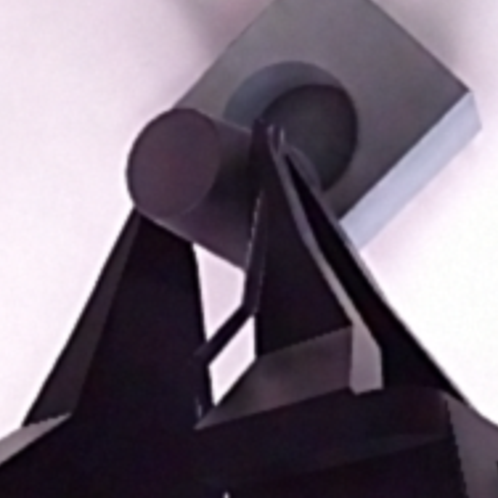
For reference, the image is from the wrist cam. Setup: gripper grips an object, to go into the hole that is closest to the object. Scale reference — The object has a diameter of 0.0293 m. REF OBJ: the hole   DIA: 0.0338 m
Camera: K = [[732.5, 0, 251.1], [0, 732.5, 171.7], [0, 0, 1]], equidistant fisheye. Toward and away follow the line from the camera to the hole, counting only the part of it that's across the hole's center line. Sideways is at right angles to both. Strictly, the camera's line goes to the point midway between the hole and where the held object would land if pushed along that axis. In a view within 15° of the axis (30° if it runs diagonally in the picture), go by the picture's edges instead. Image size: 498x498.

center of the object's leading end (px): (261, 205)
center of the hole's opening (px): (286, 132)
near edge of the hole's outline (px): (351, 159)
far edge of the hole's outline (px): (225, 106)
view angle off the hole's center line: 21 degrees
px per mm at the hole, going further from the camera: 4.1
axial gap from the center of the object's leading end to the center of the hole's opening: 6 mm
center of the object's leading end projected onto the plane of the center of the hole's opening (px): (270, 208)
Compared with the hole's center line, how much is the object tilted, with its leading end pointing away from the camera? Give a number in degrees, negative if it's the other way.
-11
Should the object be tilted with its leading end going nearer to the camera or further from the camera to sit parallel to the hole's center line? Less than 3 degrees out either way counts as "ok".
further
